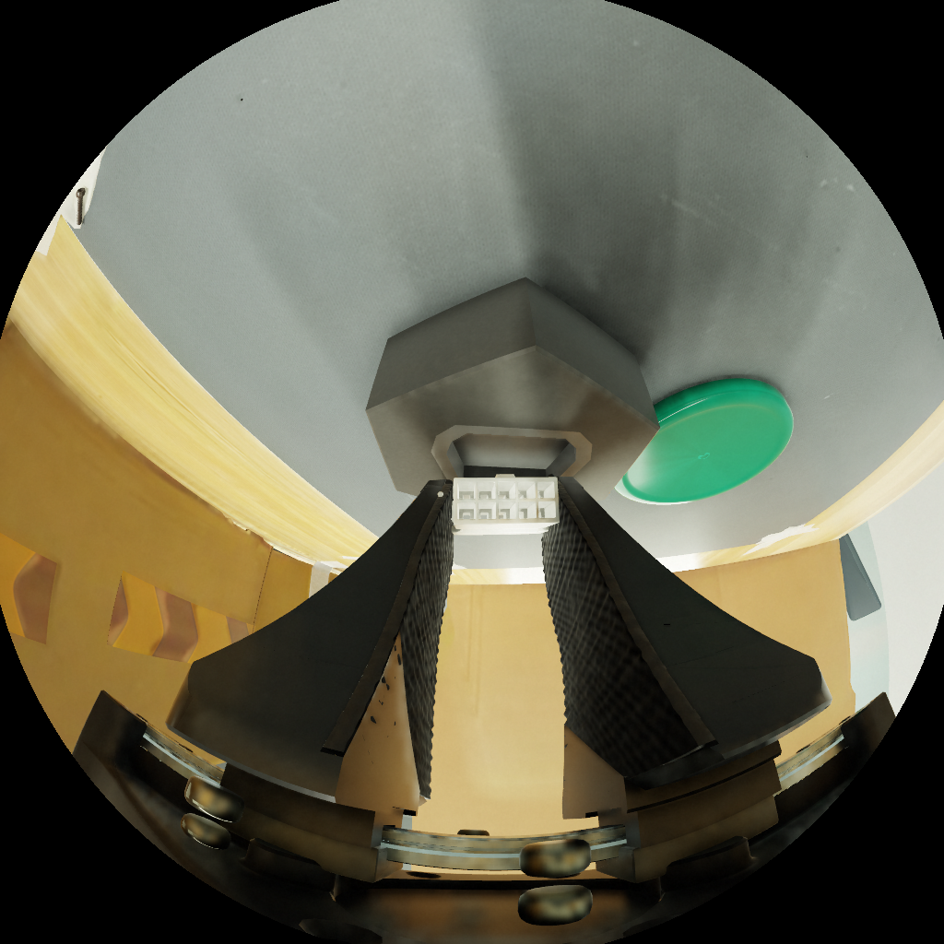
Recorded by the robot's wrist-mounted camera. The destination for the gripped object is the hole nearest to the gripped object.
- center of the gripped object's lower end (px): (500, 483)

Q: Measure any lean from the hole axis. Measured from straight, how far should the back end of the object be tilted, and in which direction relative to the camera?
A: 15°, toward the camera

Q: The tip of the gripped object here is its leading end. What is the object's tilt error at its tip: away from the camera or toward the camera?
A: The tip is off by 15° toward the camera.
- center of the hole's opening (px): (510, 464)
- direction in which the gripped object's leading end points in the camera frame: [-0.01, -0.97, 0.24]
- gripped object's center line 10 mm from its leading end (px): (501, 524)
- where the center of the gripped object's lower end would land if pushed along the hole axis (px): (500, 453)

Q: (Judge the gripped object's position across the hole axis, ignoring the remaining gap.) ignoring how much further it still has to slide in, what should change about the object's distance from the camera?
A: make it farther

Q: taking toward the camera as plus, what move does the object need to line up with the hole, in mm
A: -6 mm

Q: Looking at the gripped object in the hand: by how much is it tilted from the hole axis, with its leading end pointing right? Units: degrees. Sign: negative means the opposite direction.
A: -1
